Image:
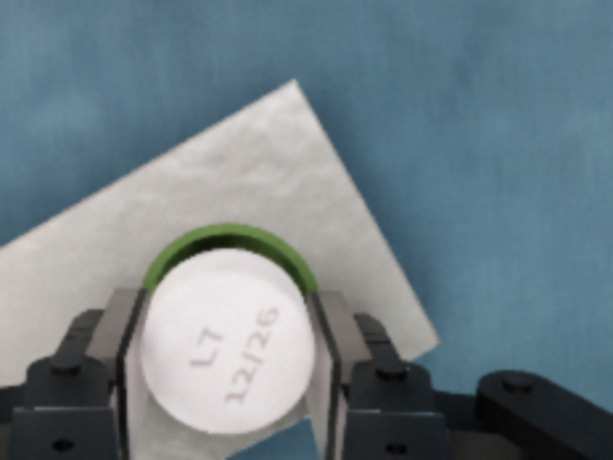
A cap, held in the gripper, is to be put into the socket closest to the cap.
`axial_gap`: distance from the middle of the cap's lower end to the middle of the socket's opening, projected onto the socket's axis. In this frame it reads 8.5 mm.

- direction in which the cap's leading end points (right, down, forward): [-0.05, -0.06, 1.00]
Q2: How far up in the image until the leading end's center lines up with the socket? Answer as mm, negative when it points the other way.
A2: +0.4
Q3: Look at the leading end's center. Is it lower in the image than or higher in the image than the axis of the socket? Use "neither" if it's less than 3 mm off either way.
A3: neither
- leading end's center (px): (227, 326)
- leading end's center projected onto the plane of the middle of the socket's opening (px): (229, 316)
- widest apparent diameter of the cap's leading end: 160 px
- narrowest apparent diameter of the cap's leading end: 150 px
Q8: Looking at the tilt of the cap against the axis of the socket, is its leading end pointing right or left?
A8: left
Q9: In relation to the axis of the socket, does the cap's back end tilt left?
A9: no
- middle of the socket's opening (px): (229, 314)
